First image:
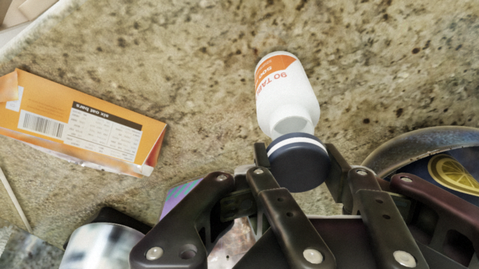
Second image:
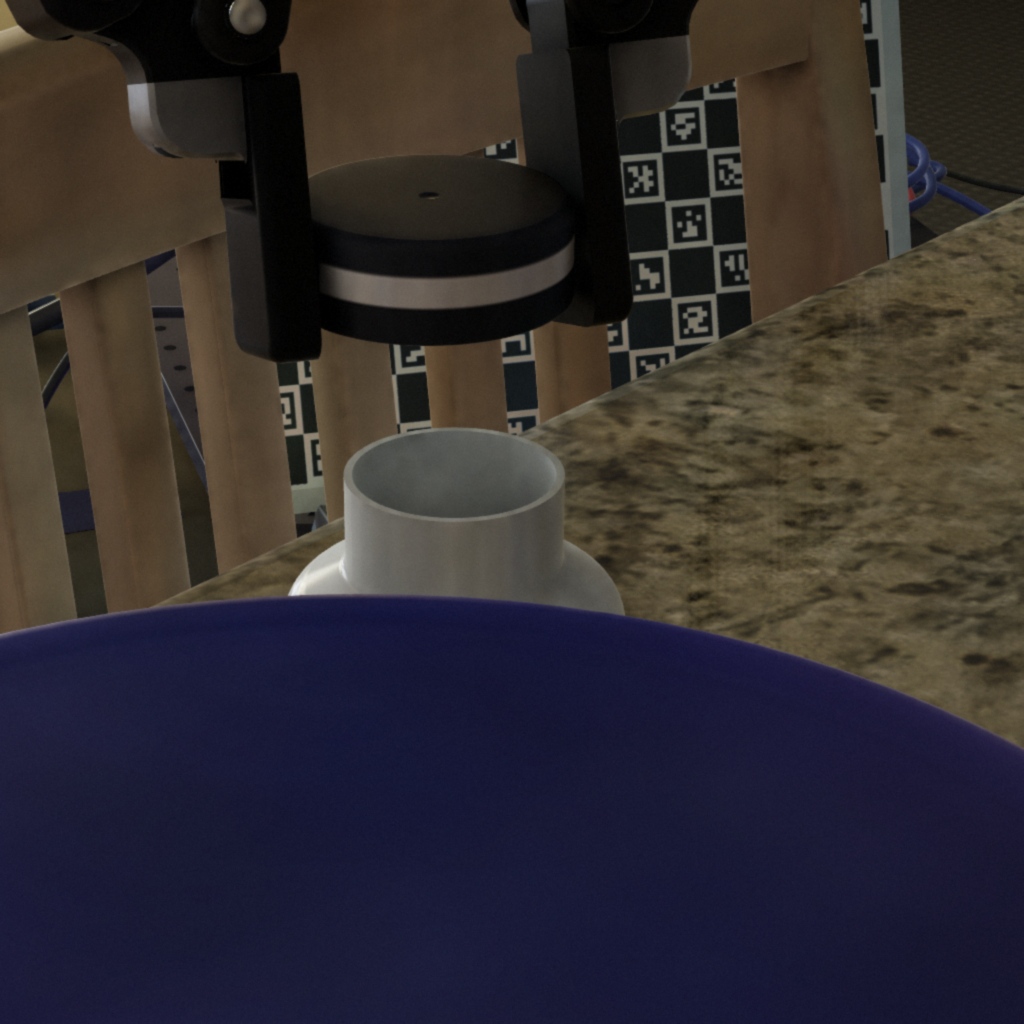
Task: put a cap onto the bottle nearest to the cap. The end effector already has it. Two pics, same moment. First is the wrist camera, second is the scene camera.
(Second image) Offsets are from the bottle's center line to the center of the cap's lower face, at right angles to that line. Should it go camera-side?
Yes.
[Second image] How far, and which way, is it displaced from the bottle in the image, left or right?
3.3 mm left
